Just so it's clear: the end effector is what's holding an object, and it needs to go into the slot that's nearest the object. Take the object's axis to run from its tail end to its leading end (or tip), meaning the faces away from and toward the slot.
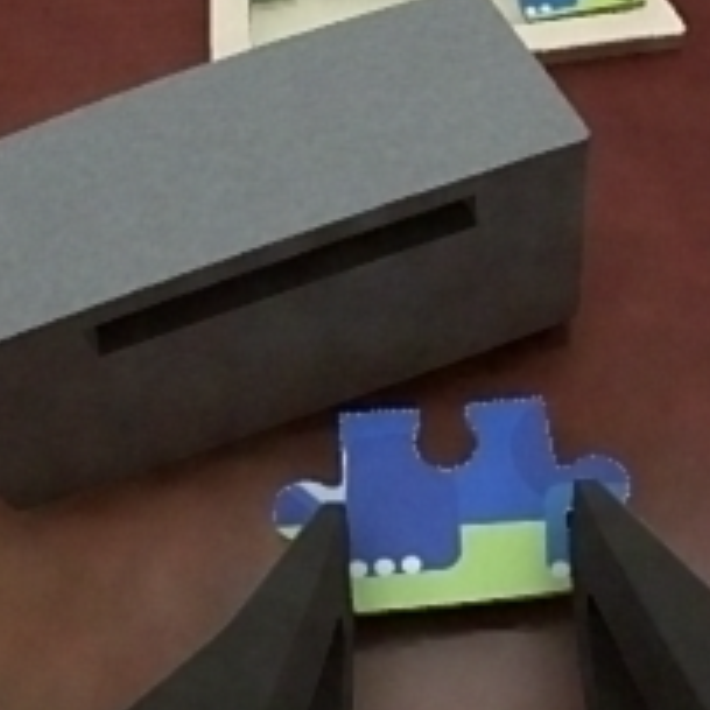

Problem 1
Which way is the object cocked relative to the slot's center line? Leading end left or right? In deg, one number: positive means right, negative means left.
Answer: +14

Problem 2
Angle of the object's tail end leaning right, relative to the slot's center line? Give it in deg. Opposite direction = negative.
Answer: -14

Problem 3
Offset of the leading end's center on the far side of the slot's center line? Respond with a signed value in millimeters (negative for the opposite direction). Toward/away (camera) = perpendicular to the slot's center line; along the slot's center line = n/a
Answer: +27.1

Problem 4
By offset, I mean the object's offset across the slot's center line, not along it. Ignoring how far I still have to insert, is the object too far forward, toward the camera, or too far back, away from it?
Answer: It's too far back.

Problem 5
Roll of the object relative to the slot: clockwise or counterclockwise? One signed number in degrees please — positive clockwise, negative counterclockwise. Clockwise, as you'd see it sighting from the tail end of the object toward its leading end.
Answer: +6

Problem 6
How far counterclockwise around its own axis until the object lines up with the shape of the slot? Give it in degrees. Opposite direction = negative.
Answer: +6

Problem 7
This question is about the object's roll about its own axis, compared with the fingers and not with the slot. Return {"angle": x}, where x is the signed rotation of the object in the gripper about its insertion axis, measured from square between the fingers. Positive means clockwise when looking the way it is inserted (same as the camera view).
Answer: {"angle": 2}

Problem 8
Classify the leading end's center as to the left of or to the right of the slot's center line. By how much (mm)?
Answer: right, 13.7 mm

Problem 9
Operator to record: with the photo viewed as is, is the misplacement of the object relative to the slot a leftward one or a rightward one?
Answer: Rightward

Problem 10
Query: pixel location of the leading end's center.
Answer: (441, 410)

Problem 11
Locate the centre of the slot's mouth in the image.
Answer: (281, 276)

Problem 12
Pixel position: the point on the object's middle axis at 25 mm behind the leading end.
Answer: (463, 573)

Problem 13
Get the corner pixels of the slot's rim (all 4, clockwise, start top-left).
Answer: (80, 330), (475, 193), (477, 225), (99, 357)

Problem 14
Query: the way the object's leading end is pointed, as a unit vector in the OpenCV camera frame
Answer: [-0.13, -0.79, 0.60]

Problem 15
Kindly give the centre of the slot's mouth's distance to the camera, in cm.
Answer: 11.1 cm

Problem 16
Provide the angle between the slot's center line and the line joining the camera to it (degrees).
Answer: 50°

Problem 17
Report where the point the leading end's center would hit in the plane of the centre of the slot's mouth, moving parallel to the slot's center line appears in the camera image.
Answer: (415, 350)

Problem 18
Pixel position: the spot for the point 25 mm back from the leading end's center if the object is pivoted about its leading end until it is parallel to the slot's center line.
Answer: (507, 561)

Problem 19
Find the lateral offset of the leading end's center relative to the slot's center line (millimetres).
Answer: 30.3 mm
